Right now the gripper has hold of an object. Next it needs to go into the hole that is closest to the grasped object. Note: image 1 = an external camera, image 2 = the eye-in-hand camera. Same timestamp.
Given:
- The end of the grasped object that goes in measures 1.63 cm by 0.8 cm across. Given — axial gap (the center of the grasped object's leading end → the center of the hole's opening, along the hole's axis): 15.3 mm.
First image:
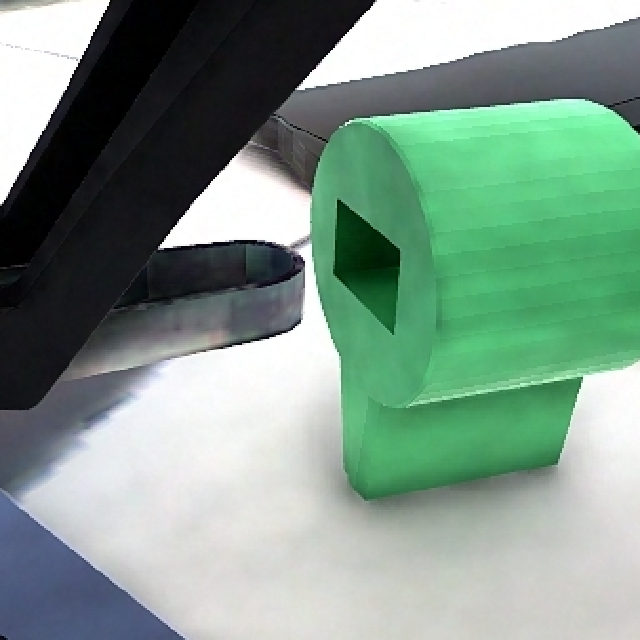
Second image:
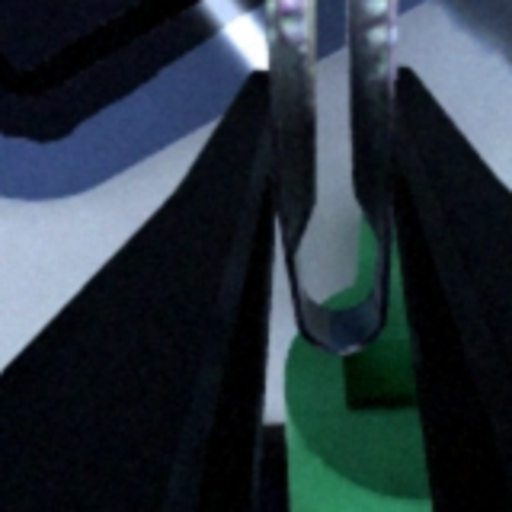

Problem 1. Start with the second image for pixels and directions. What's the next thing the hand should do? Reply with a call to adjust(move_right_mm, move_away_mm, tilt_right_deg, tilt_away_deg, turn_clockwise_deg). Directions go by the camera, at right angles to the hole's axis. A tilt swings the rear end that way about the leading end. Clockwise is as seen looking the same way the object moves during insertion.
adjust(11.1, 5.9, 0, 0, 0)
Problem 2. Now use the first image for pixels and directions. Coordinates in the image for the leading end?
(301, 279)
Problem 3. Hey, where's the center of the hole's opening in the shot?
(364, 263)
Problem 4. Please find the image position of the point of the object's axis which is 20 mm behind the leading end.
(161, 299)
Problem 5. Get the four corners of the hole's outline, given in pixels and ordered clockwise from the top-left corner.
(337, 197), (401, 250), (394, 336), (333, 274)
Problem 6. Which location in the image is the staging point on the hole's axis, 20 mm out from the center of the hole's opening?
(242, 279)
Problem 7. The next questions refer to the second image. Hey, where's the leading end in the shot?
(341, 335)
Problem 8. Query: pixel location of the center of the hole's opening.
(402, 371)
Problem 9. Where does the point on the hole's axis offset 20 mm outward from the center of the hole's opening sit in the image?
(404, 289)
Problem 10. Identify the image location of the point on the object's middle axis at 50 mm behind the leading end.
(336, 85)
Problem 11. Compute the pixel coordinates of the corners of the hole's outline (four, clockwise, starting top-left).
(341, 341), (453, 337), (469, 405), (346, 410)
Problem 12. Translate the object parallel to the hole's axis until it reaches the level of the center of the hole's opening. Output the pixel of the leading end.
(342, 398)
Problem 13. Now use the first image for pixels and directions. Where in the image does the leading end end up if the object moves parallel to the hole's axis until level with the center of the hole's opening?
(401, 266)
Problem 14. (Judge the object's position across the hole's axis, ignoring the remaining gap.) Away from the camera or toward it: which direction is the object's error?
Toward the camera.
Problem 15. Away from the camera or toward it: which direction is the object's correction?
Away from the camera.
